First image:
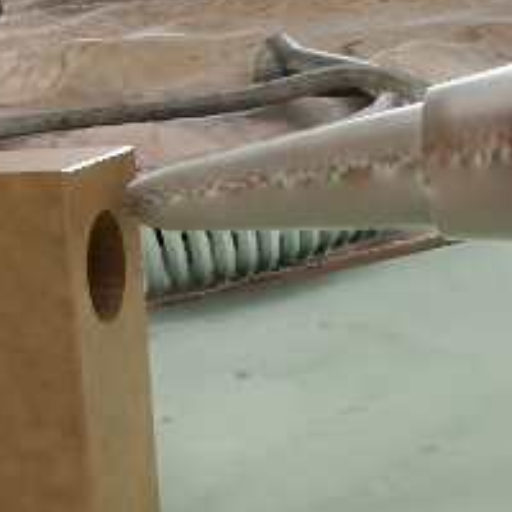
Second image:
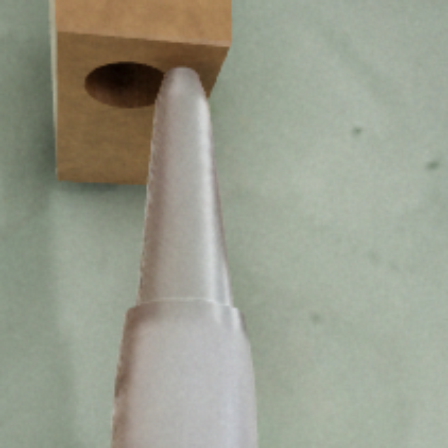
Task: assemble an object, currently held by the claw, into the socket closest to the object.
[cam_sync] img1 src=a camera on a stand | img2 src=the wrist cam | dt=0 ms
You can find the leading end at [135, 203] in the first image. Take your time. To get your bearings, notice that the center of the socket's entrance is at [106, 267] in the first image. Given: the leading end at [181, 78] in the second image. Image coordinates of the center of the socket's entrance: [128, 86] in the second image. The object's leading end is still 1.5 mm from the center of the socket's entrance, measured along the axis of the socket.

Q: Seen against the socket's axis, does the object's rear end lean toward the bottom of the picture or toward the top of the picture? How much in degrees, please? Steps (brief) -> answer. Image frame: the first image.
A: Leading end at [135, 203]
30 mm back along its center line: [391, 168]
If it were straight, that would be at [396, 195]
The difference has a component of 25.9 px toward the top of the picture
At about 9.2 px/mm, that's 25.9 / 9.2 = 2.8 mm
Its rear end leans asin(2.8 / 30) = 5° that way, so its leading end points toward the bottom of the picture
Final answer: 5 deg up

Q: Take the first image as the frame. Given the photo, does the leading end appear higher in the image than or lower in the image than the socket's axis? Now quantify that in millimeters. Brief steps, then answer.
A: Leading end at [135, 203], socket at [106, 267]
Gap along the axis ≈ 1.5 mm
Pushed straight in, it lands at [122, 203]
Its miss has a component of 63.3 px toward the top of the picture
Scale that way ≈ 8.92 px/mm
Offset = 63.3 / 8.92 = 7.1 mm
Final answer: 7.1 mm higher

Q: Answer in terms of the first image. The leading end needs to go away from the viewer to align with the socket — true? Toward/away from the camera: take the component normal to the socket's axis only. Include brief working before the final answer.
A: The first image: leading end at [135, 203], socket at [106, 267]
The second image: leading end at [181, 78], socket at [128, 86]
Let g be the gap along the axis, d the offset away from the first image's camera, and s the offset downward in the first image
s ≈ -7.1 mm
In the first image it looks 3.3 mm out along the axis: 0.95 g + 0.32 d + 0.01 s = 3.3
In the second image it looks 7.8 mm across the axis (right is positive): 0.96 d - 0.26 s = 7.8
Solving: g = 1.5 mm, d = 6.2 mm
Final answer: No

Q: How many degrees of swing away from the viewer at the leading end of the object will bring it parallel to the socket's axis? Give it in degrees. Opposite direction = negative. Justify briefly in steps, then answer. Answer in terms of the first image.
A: If it were straight, the object would be seen about 72° from end-on
It's seen about 69° from end-on
Its rear end leans 72 - 69 = 3° toward the viewer, so its leading end points away from the viewer
Final answer: -3
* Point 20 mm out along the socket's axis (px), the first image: [283, 263]
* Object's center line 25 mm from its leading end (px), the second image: [182, 247]
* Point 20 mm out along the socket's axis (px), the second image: [133, 221]
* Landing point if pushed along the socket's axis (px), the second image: [181, 67]

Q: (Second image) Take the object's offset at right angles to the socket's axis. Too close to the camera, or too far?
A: Too close.

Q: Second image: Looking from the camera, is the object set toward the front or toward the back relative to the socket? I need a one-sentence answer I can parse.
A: It is set toward the front.
